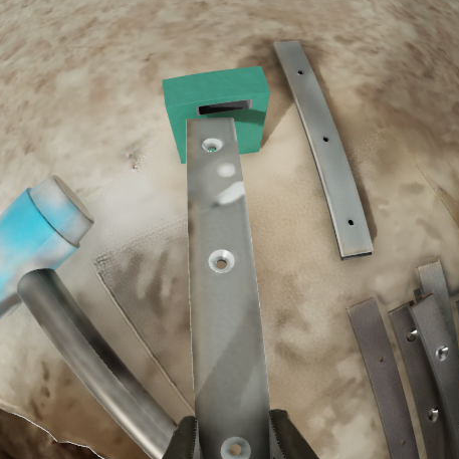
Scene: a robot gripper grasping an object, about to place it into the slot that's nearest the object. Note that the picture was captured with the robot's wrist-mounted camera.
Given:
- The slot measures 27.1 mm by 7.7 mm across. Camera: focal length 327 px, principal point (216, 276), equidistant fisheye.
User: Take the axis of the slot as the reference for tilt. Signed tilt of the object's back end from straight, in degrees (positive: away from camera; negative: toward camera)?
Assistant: -17°

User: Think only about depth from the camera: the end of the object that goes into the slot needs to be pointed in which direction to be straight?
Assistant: Toward the camera

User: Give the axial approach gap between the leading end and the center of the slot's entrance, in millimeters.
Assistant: 9.6 mm

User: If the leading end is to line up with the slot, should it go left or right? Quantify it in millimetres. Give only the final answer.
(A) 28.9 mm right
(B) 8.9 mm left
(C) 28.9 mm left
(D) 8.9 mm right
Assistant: D

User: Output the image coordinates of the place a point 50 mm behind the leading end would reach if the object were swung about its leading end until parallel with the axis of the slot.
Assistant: (227, 211)

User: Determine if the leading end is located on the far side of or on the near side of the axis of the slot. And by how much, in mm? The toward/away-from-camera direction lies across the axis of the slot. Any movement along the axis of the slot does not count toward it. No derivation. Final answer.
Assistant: Near side, 3.8 mm

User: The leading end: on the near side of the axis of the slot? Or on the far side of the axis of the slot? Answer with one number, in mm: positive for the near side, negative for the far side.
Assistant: 3.8

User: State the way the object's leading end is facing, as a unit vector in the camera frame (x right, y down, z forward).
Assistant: [-0.06, -0.91, 0.41]

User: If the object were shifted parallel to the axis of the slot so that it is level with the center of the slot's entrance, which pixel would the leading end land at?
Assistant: (206, 106)

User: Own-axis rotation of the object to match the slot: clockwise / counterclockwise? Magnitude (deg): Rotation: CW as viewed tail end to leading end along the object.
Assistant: Counterclockwise, 4 degrees

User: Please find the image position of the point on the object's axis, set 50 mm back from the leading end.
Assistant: (216, 196)

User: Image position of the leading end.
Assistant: (209, 120)

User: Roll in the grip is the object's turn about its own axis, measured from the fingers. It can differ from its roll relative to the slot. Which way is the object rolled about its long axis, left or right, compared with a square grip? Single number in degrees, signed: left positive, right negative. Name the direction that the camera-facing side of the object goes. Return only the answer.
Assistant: -3

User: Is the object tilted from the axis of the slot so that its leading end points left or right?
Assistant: Right

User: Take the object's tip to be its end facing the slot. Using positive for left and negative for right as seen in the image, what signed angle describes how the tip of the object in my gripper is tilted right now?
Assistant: -4°
